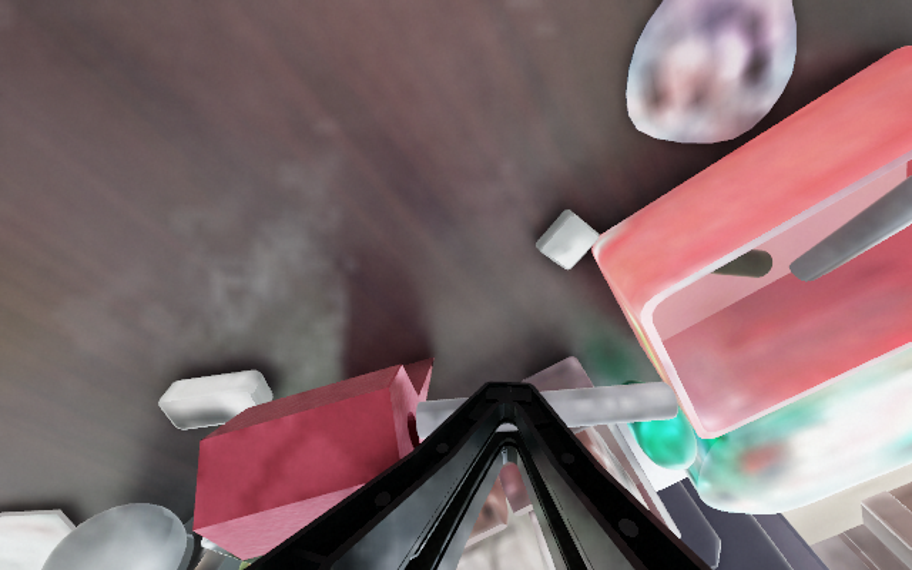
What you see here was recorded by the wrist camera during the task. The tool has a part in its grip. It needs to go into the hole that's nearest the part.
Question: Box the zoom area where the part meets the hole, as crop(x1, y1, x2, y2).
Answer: crop(330, 350, 480, 500)
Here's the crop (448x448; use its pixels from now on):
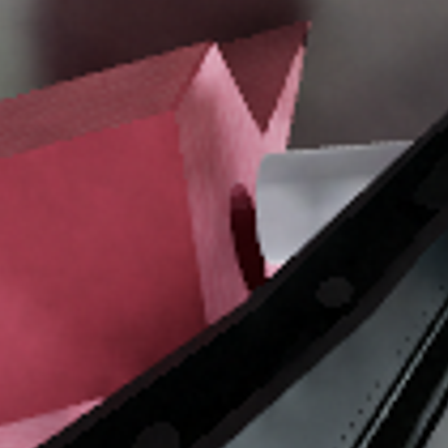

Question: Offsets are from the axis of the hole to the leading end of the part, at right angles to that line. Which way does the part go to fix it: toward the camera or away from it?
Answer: Away from the camera, 3.3 mm.

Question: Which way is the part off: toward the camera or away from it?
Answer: Toward the camera, 3.3 mm.

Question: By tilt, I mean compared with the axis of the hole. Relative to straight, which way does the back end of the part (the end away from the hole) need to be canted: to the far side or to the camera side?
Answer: Camera side
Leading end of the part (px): (263, 207)
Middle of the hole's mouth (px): (248, 240)
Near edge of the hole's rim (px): (233, 245)
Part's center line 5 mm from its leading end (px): (315, 203)
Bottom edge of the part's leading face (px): (265, 264)
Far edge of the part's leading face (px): (270, 205)
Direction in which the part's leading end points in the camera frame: [-1.00, 0.09, 0.03]
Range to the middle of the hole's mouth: 11.1 cm
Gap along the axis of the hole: 2.8 mm
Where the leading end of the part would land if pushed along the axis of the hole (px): (234, 215)
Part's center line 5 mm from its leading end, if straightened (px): (313, 193)
